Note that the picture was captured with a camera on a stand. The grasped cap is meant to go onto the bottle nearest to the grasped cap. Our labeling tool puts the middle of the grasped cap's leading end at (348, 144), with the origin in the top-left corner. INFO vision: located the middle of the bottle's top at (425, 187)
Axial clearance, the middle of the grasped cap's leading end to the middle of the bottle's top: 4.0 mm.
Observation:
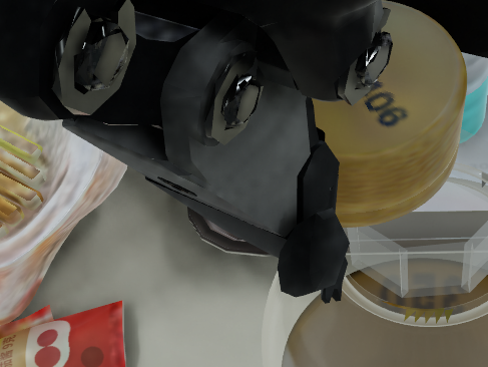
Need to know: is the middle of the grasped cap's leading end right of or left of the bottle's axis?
Left
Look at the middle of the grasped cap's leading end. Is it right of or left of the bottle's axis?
Left
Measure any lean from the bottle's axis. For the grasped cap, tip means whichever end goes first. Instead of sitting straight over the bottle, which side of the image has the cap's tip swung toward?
Left
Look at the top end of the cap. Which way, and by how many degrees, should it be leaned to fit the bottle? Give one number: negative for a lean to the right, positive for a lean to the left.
+3°
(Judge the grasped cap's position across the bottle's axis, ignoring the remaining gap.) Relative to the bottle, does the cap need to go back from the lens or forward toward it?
Forward toward the lens, 5.7 mm.
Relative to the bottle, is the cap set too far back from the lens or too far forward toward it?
Too far back from the lens, 5.7 mm.
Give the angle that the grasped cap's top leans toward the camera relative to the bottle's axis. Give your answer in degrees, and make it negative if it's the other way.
2
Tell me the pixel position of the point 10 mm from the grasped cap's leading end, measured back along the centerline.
(348, 105)
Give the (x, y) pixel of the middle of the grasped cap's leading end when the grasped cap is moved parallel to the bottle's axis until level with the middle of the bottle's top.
(349, 159)
